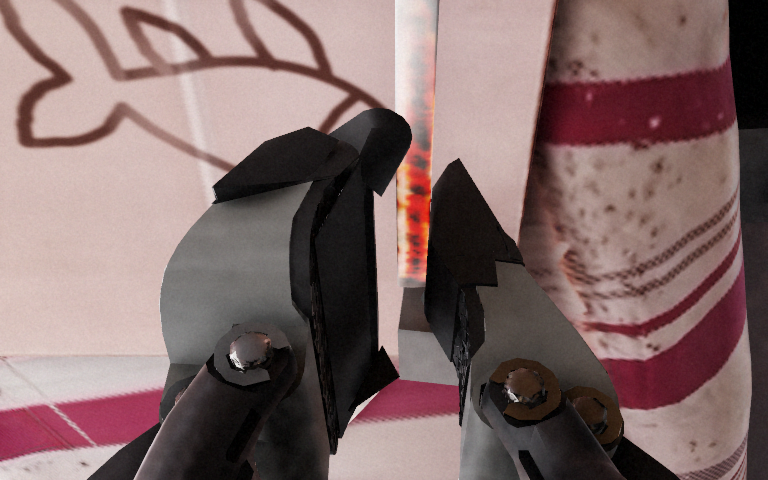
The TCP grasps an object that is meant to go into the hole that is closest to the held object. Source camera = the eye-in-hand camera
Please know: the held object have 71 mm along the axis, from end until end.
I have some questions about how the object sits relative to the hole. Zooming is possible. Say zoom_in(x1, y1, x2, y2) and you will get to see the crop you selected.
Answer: zoom_in(300, 170, 510, 380)
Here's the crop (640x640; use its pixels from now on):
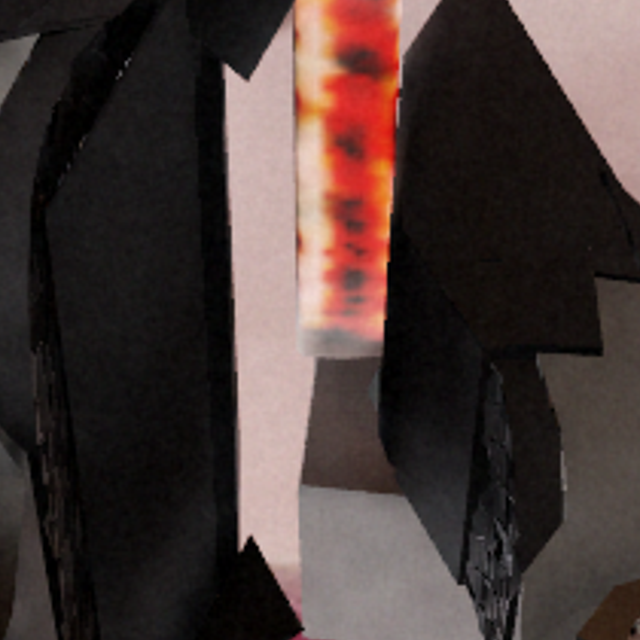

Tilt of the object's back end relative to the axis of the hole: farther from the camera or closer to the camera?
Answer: Farther

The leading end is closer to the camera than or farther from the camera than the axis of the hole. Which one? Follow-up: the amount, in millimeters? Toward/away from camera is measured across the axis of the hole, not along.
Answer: 2 mm closer

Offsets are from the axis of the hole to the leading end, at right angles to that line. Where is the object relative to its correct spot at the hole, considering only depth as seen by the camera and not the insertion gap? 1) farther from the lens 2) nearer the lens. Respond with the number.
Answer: 2
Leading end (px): (342, 353)
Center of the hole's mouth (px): (440, 392)
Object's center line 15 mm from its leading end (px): (344, 204)
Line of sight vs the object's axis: 40 deg
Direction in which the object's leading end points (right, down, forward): [0.02, 0.70, 0.71]
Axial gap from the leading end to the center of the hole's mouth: 8 mm
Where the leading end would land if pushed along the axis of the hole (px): (342, 408)
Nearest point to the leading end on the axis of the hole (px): (444, 336)
